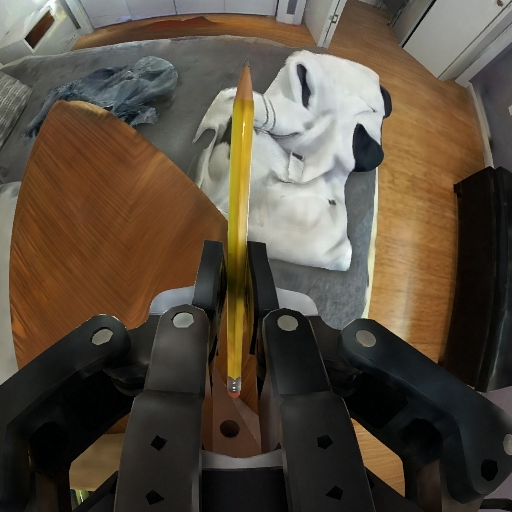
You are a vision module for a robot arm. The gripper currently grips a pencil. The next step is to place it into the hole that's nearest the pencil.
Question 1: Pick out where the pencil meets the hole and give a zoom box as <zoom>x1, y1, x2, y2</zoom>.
<zoom>180, 350, 290, 460</zoom>
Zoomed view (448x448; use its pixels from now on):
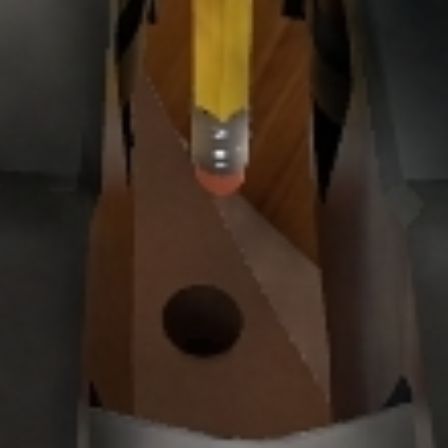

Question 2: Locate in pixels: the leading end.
(219, 176)

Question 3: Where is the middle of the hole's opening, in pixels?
(202, 320)

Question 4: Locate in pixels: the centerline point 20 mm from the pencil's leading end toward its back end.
(221, 88)

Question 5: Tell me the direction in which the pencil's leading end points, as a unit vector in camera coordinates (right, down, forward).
[-0.07, 0.90, 0.43]

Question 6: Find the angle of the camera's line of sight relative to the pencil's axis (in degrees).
34

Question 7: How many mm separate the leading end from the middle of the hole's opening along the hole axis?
34 mm

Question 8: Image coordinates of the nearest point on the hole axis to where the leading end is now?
(202, 210)

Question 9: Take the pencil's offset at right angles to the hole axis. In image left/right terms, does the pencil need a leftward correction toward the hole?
Yes

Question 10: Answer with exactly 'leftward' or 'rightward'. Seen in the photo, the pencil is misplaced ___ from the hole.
rightward

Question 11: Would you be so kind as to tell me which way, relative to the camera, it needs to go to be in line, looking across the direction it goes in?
Toward the camera

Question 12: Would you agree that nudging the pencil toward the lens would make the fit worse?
No
